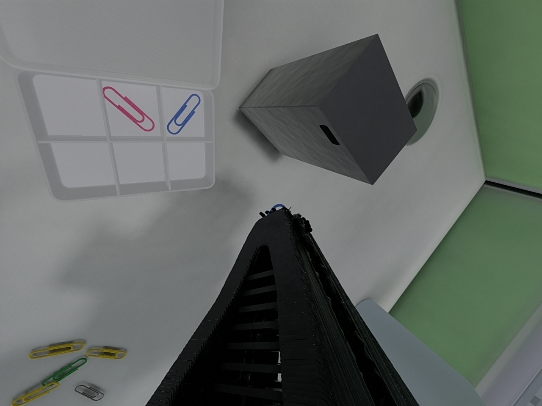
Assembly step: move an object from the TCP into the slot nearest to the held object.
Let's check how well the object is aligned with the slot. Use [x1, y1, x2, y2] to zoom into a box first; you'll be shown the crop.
[250, 120, 400, 270]
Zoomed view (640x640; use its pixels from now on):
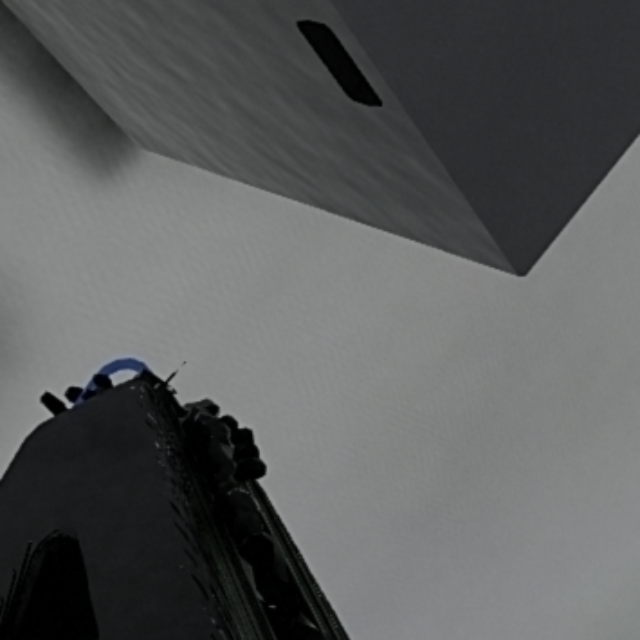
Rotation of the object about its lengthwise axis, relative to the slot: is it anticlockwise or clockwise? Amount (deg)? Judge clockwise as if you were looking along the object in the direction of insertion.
1 degree anticlockwise
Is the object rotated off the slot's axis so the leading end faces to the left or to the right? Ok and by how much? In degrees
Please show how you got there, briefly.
Leading end at [144, 362]
10 mm back along its center line: [84, 447]
If it were straight, that would be at [78, 444]
The difference has a component of 7.4 px to the right
At about 10.47 px/mm, that's 7.4 / 10.47 = 0.7 mm
Its tail end leans asin(0.7 / 10) = 4° that way, so its leading end points to the left
So: 4 degrees left
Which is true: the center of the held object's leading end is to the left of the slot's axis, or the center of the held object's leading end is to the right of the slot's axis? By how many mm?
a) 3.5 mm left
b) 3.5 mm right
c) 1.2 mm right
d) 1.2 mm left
b
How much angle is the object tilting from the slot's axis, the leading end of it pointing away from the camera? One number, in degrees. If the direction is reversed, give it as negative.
-4
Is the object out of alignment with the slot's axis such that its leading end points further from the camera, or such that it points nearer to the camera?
nearer
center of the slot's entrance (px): [339, 64]
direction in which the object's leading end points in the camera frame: [0.57, -0.82, -0.05]
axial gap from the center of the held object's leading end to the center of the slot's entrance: 34.1 mm
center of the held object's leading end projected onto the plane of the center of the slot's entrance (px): [368, 87]
